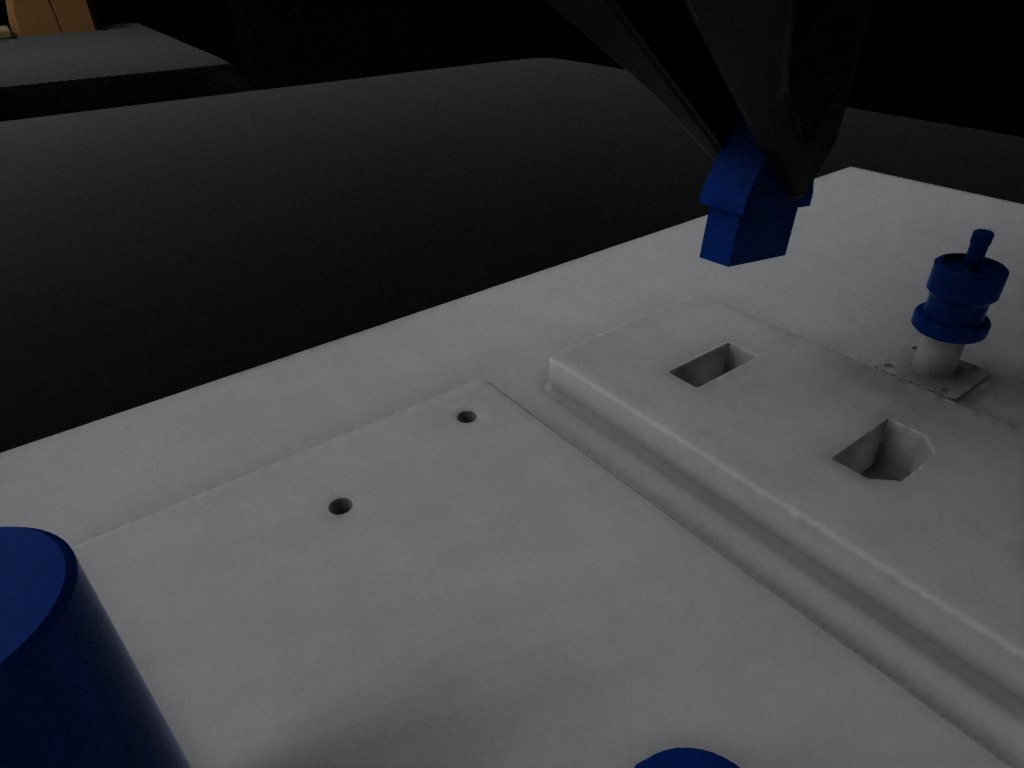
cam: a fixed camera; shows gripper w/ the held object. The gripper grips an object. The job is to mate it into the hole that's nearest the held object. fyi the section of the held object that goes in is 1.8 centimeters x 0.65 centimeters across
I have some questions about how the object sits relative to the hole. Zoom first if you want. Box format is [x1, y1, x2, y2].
[530, 50, 940, 460]
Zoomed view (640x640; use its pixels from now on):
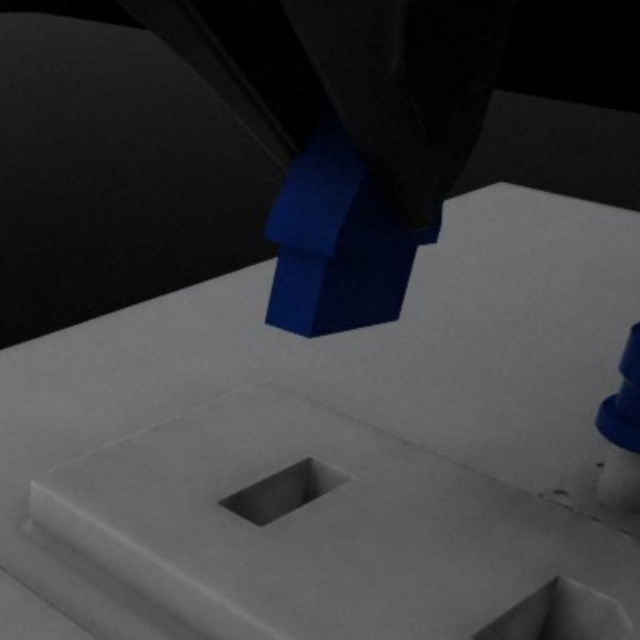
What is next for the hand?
Tilt the object's upper end 3.2° left and 7.7° toward the camera, pivoting on its bottom. Shift the object 2.0 mm left and 1.0 mm away from the camera. Then guide it straight in.
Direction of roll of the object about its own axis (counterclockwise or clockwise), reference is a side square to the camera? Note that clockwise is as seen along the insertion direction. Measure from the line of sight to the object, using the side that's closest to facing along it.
Clockwise
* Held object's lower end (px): (332, 321)
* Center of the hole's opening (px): (287, 489)
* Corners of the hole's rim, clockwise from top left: (216, 502), (310, 455), (356, 477), (261, 526)
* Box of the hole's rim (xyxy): [216, 455, 356, 526]
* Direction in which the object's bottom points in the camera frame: [-0.07, 0.89, 0.45]
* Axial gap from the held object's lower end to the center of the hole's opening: 24.6 mm
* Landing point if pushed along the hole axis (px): (302, 495)
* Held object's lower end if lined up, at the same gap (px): (316, 316)
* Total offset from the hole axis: 2.2 mm
